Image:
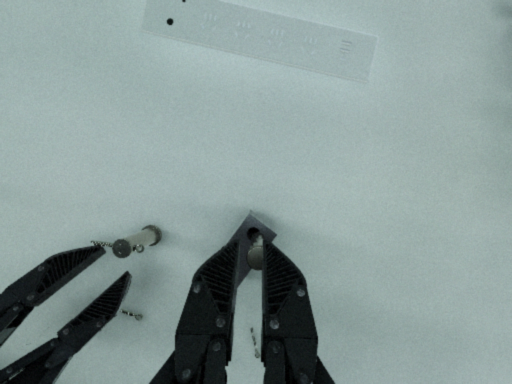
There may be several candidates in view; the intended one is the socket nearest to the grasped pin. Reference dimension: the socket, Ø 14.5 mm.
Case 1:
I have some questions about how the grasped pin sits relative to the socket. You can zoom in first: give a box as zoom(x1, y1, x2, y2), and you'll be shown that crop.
zoom(200, 190, 300, 290)
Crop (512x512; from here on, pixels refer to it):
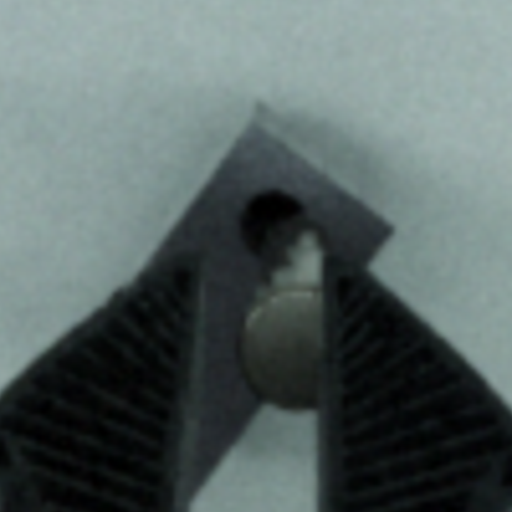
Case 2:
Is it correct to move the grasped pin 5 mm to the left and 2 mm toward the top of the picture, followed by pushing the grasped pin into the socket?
Yes. It's already straight, so go ahead.
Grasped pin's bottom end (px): (297, 250)
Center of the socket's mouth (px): (273, 225)
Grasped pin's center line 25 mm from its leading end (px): (298, 282)
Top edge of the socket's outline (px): (273, 190)
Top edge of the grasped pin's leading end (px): (297, 215)
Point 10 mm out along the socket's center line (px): (273, 236)
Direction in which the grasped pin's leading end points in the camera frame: [0.00, -0.01, 1.00]
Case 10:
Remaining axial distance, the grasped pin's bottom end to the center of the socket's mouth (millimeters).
Hard to tell from nearly end-on: about 7 to 33 mm. A side view would help.
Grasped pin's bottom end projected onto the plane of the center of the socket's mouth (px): (297, 235)
